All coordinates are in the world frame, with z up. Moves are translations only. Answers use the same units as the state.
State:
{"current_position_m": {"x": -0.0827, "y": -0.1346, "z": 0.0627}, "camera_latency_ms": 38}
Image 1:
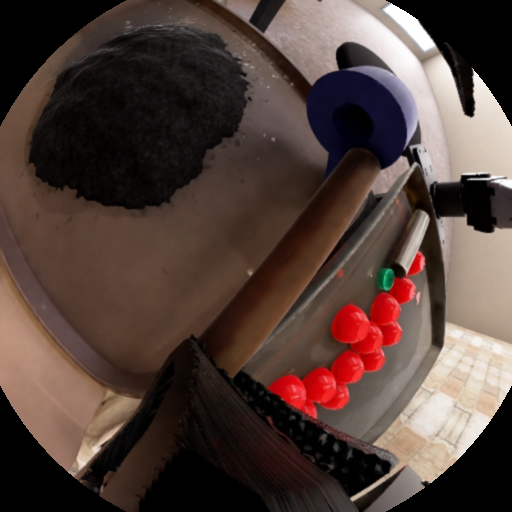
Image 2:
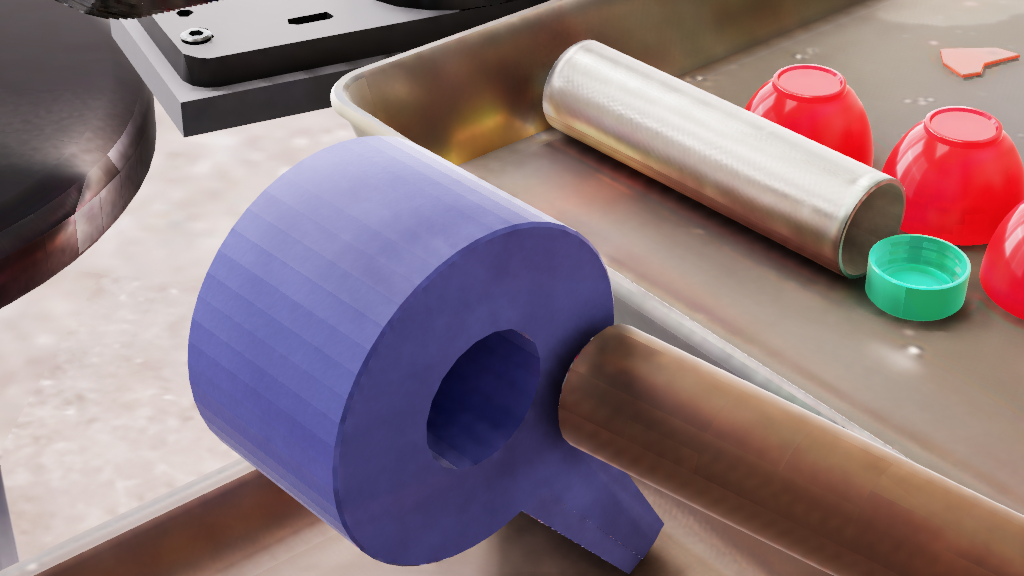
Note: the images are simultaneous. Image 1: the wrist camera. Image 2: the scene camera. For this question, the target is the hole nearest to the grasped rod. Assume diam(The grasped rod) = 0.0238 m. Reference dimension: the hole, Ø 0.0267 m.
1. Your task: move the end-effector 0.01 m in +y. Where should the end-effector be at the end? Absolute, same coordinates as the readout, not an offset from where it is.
{"x": -0.0827, "y": -0.1246, "z": 0.0627}
